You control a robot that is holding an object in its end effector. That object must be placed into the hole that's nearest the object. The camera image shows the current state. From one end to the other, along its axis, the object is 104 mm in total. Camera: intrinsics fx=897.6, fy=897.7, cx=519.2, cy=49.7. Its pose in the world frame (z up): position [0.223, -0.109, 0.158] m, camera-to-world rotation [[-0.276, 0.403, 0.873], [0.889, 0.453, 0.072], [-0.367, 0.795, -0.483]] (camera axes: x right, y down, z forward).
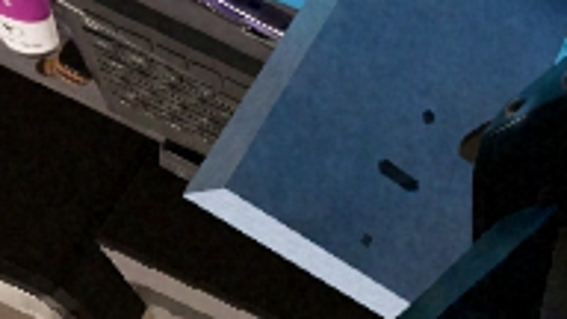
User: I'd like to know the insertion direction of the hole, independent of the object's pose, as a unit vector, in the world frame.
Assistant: [0.91, -0.42, 0.00]
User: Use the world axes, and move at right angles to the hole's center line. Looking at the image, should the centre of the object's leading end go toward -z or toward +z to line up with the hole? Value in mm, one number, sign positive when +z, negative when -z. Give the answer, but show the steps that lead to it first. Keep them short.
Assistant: Move toward the bottom of the picture ≈ 2.6 mm, along [0.26, 0.56, 0.79]
Move away from the viewer ≈ -2.6 mm, along [0.33, 0.71, -0.62]
z: 2.6 × 0.79 + -2.6 × -0.62 = 3.7 mm
So: 3.7
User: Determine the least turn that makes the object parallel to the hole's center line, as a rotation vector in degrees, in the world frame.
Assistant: [5, 10, -4]
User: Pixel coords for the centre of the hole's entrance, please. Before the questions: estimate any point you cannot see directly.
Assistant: (398, 176)
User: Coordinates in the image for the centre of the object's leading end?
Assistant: (466, 156)
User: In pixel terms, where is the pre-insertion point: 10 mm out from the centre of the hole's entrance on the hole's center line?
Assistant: (419, 173)
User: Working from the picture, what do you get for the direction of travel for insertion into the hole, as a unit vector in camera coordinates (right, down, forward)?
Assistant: [-0.62, 0.18, 0.76]
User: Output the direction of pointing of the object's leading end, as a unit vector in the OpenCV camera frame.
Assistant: [-0.64, 0.36, 0.68]
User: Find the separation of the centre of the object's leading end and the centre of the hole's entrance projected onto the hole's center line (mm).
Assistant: 26.8 mm
